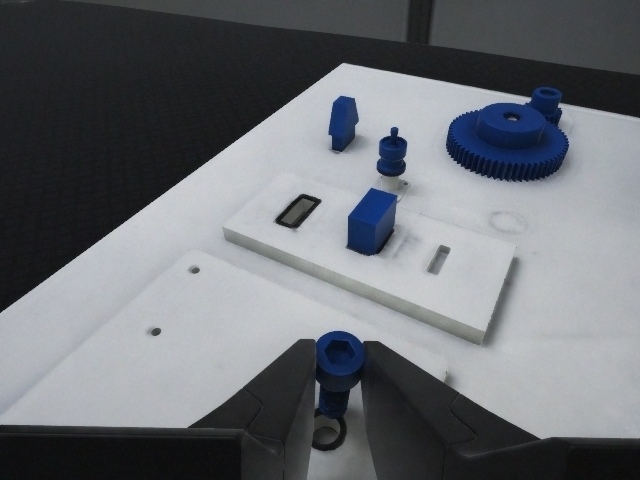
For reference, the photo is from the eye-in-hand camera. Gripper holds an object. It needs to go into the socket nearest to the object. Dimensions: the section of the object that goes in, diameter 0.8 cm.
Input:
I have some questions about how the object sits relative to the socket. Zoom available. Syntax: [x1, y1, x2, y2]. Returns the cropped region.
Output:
[290, 350, 420, 480]
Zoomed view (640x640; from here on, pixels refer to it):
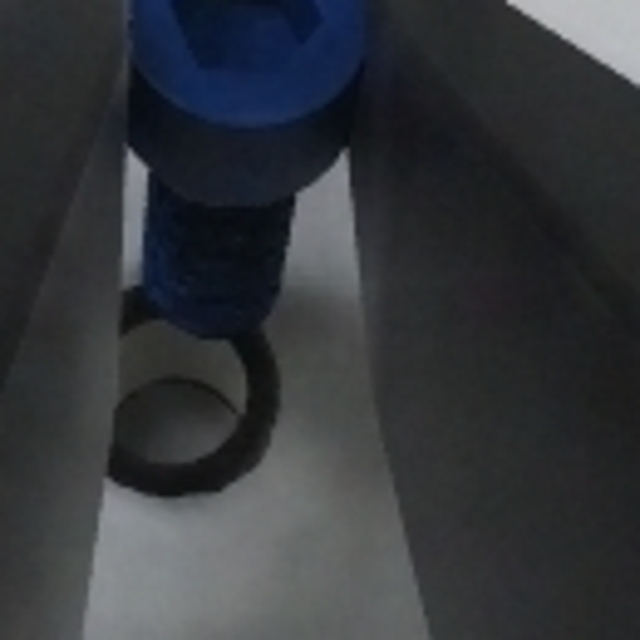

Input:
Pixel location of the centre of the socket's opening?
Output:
(171, 386)

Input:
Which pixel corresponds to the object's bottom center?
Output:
(210, 275)

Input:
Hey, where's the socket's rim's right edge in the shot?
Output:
(248, 383)

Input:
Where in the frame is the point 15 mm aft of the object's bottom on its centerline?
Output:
(227, 143)

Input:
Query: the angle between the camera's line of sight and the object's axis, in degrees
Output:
26

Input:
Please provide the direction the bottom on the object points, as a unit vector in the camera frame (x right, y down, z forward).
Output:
[-0.04, 0.73, 0.68]

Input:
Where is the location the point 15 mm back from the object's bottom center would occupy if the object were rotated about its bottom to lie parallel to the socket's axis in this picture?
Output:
(207, 141)

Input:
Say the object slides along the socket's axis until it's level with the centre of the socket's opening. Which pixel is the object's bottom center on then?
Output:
(211, 318)

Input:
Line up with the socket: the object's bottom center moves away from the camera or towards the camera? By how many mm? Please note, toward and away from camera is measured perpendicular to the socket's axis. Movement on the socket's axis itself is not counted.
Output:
4 mm towards

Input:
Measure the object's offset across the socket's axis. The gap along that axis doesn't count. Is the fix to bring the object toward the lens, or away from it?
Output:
Toward the lens, 4 mm.

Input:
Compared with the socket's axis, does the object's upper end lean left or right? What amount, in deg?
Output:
4° right

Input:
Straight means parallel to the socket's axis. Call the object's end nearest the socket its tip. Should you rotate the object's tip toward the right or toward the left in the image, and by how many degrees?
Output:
Toward the right, 4°

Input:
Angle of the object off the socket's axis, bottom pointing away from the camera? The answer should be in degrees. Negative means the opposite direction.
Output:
1

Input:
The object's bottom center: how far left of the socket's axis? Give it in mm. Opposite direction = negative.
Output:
-3

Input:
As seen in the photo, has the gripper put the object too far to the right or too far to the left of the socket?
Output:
It has put it too far to the right.
